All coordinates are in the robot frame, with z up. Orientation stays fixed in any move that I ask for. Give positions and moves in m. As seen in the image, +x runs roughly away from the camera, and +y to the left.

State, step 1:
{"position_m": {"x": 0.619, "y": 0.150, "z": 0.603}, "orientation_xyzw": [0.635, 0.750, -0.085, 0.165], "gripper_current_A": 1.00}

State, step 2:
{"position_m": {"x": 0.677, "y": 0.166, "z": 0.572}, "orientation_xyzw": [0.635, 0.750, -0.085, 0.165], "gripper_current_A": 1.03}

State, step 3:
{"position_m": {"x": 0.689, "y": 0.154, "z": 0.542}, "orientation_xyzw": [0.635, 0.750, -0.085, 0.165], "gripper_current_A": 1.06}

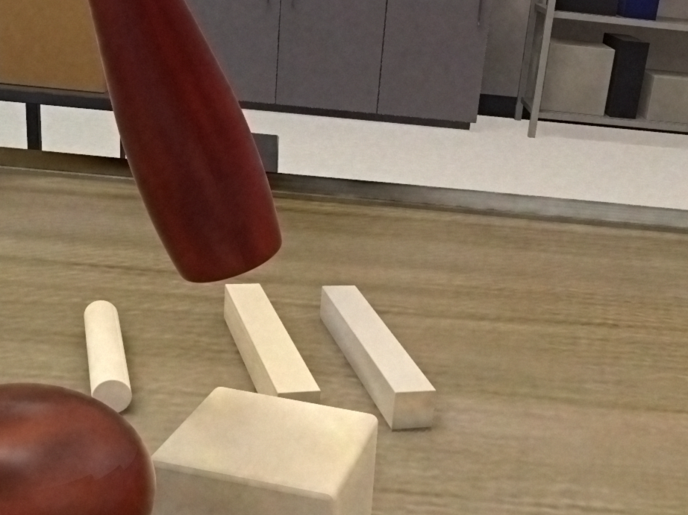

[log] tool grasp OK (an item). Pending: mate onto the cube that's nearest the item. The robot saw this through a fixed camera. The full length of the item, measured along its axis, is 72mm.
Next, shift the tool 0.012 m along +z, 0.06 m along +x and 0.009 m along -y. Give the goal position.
{"x": 0.749, "y": 0.145, "z": 0.554}
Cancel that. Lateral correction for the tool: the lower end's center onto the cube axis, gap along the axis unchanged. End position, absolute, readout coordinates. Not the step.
{"x": 0.682, "y": 0.146, "z": 0.542}
